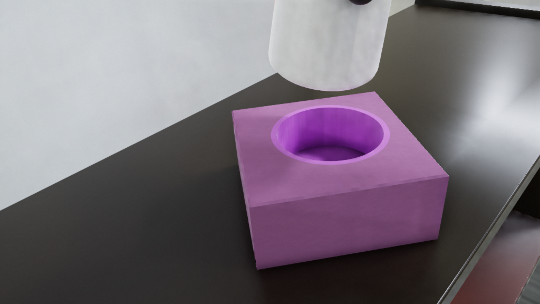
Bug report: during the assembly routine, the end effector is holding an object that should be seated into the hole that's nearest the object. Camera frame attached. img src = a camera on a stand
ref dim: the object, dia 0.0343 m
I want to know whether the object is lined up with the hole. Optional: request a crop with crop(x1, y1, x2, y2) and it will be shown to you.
crop(190, 0, 470, 280)
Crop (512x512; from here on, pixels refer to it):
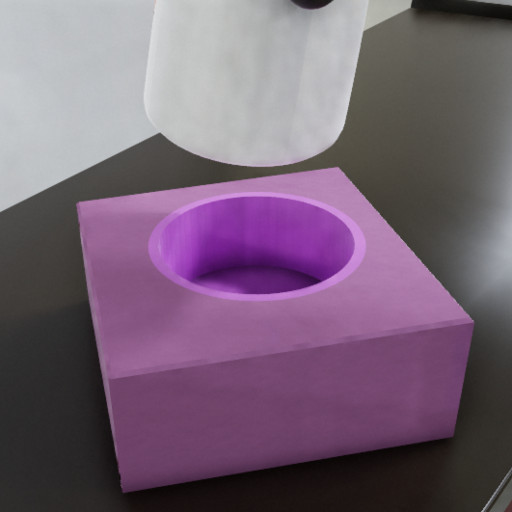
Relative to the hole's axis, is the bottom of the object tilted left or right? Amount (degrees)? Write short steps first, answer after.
Bottom at (241, 117)
10 mm back along its center line: (250, 63)
If it were straight, that would be at (241, 60)
The difference has a component of 9.2 px right
At about 6.09 px/mm, that's 9.2 / 6.09 = 1.5 mm
Its back end leans asin(1.5 / 10) = 9° that way, so its bottom points left
Final answer: Left, 9 degrees
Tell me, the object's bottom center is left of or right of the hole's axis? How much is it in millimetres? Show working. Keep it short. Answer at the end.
Bottom at (241, 117), hole at (255, 240)
Gap along the axis ≈ 21.6 mm
Pushed straight in, it lands at (242, 226)
Its miss has a component of 12.5 px left
Scale that way ≈ 5.46 px/mm
Offset = 12.5 / 5.46 = 2.3 mm
Final answer: Left, 2.3 mm
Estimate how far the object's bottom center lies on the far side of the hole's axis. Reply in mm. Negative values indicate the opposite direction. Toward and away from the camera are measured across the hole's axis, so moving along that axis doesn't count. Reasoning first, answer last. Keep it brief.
Bottom at (241, 117), hole at (255, 240)
Gap along the axis ≈ 21.6 mm
Pushed straight in, it lands at (242, 226)
Its miss has a component of 14.1 px away from the camera
Scale that way ≈ 2.68 px/mm
Offset = 14.1 / 2.68 = 5.3 mm
Final answer: 5.3
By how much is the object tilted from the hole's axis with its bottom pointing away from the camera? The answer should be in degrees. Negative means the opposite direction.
8
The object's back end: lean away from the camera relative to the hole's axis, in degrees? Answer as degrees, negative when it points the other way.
-8
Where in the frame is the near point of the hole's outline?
(255, 294)
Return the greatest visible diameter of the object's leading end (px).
197 px
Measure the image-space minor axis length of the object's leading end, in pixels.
97 px
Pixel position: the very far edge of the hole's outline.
(254, 196)
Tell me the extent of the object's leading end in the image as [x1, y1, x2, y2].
[144, 71, 339, 171]
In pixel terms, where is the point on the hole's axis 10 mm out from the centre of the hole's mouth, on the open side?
(255, 190)
